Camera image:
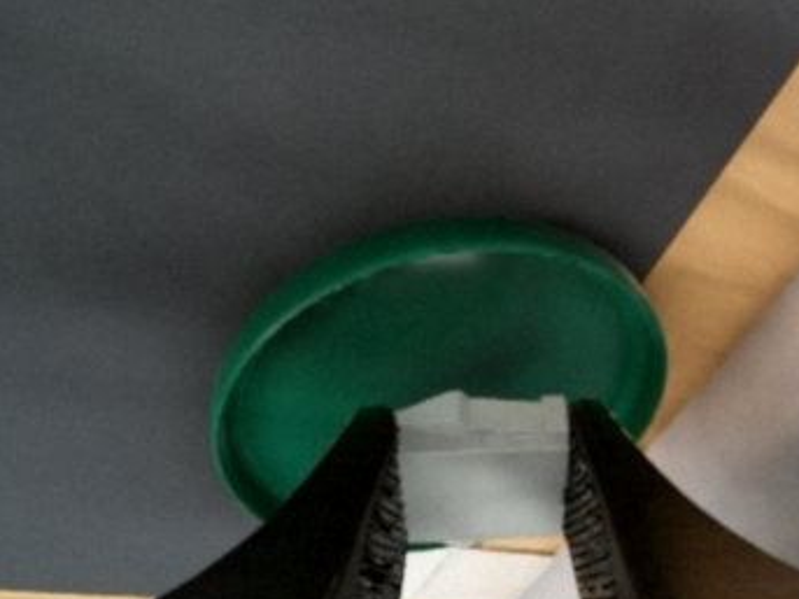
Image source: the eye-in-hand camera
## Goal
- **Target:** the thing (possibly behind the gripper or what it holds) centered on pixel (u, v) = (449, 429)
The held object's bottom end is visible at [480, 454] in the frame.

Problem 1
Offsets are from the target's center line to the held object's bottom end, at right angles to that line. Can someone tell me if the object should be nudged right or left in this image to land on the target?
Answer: It should be nudged left.
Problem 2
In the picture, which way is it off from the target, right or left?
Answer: right
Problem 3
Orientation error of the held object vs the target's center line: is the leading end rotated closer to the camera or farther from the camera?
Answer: Farther
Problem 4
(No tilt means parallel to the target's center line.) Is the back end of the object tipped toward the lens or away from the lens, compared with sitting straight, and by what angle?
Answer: Toward the lens, 8°
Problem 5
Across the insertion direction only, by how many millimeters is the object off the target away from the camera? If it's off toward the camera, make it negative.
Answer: -13.5 mm
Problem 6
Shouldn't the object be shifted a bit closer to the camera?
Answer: No
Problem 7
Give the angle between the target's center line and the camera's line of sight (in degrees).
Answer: 53°
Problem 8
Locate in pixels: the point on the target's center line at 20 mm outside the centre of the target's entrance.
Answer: [474, 518]
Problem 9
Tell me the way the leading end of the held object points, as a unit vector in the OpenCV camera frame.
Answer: [-0.01, -0.76, 0.64]
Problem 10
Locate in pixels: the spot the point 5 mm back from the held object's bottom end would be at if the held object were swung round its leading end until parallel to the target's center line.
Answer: [487, 479]
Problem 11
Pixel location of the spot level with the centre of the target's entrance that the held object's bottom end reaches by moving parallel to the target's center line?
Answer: [457, 378]
